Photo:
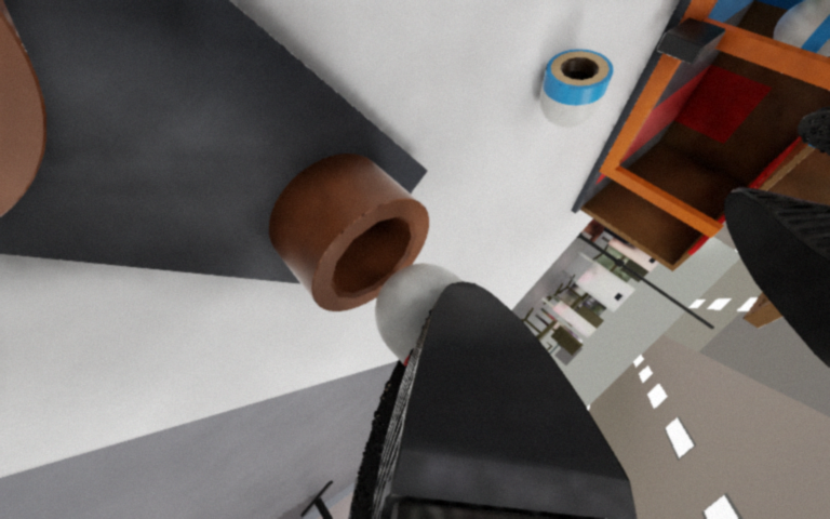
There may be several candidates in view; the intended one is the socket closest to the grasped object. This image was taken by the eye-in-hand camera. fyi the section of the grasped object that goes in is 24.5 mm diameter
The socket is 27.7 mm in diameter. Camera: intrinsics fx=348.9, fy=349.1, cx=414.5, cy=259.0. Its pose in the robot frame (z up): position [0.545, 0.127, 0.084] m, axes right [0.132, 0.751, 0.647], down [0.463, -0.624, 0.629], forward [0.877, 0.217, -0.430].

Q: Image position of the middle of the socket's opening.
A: [376, 259]
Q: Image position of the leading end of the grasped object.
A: [390, 278]
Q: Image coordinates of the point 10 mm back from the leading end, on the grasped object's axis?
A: [415, 303]
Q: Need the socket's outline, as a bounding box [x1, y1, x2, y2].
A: [333, 218, 414, 296]
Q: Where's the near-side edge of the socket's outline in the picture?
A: [357, 238]
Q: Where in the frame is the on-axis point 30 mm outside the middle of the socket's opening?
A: [446, 333]
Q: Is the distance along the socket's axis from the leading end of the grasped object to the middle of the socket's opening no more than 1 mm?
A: no
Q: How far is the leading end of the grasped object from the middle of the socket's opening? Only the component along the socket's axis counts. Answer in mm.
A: 7.7 mm
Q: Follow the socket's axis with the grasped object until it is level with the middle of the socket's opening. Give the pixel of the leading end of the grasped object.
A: [374, 261]
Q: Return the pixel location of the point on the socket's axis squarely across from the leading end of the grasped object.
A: [392, 276]
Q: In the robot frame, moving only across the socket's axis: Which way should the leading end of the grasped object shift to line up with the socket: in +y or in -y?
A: +y
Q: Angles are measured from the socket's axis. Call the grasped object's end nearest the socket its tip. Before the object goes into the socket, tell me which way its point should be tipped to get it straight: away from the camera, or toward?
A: Away
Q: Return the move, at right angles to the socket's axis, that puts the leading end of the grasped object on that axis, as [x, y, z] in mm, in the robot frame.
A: [0.0, 0.8, 0.0]
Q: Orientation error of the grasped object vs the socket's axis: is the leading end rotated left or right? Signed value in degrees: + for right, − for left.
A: -1
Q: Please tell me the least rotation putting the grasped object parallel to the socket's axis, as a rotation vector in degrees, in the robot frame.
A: [3, -10, 0]
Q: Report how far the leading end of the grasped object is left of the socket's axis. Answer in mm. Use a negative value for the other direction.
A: +0.8
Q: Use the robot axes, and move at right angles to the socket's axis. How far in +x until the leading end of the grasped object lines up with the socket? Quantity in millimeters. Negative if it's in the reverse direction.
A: 0.0
